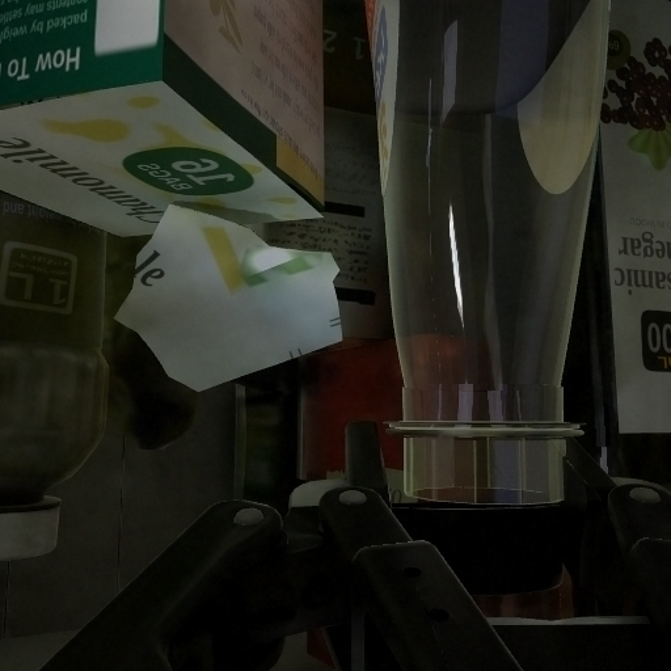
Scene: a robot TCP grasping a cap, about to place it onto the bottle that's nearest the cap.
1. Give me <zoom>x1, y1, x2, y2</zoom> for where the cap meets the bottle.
<zoom>291, 291, 671, 671</zoom>
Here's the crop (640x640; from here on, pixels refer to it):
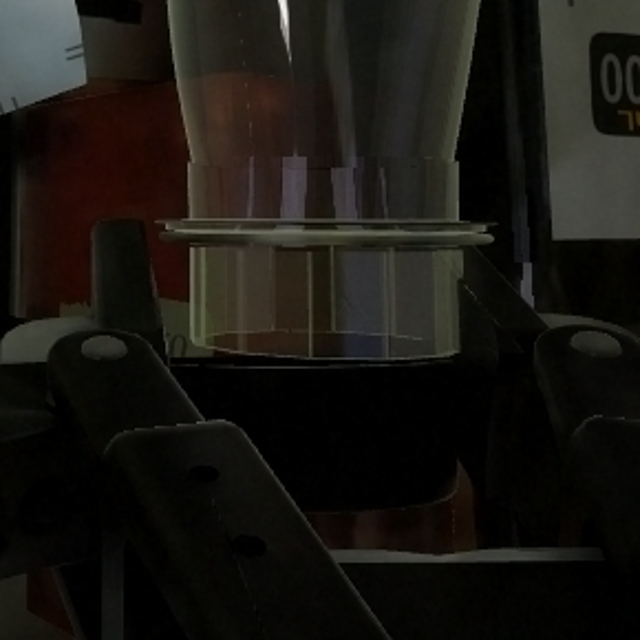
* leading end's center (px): (291,359)
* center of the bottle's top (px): (322,343)
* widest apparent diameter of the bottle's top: 272 px
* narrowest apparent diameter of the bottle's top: 28 px
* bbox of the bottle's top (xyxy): [190, 330, 461, 360]
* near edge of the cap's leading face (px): (288,366)
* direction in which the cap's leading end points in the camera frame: [-0.01, -0.98, 0.20]
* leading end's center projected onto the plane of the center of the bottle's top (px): (291,342)
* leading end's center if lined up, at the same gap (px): (322,360)
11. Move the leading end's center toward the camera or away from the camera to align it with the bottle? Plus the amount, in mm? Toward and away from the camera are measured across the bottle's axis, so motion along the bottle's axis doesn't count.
Hard to tell from this view: probably between 3 mm toward and 9 mm away. I'd look again from closer, or from another side.
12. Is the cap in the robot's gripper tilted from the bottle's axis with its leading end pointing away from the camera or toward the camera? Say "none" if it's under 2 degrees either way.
away
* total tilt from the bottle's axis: 4.7 degrees
